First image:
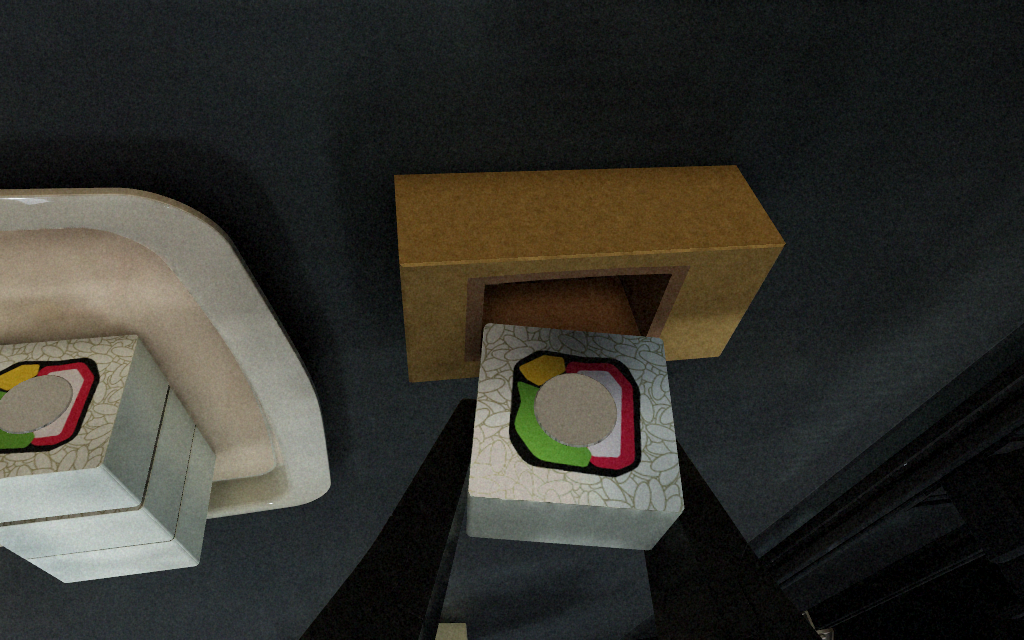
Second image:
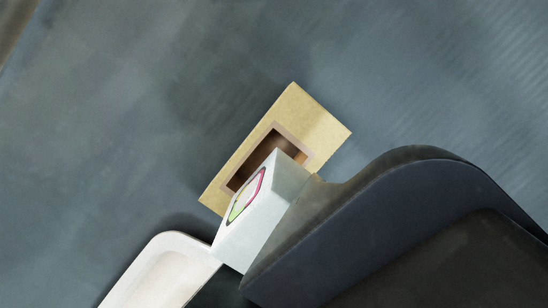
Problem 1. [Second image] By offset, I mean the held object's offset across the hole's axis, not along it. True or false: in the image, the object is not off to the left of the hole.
True
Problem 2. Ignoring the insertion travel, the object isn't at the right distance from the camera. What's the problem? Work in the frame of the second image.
It's too far from the camera.
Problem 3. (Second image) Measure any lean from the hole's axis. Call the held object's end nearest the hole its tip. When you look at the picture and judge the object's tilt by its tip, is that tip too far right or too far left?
The tip is too far right.
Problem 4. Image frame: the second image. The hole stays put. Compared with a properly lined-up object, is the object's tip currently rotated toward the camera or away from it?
The tip is rotated 11° toward the camera.
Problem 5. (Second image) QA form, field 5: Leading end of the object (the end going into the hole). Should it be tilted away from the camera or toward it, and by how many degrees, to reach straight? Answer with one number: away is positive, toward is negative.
11°
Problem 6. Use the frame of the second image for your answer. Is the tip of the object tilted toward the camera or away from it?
toward
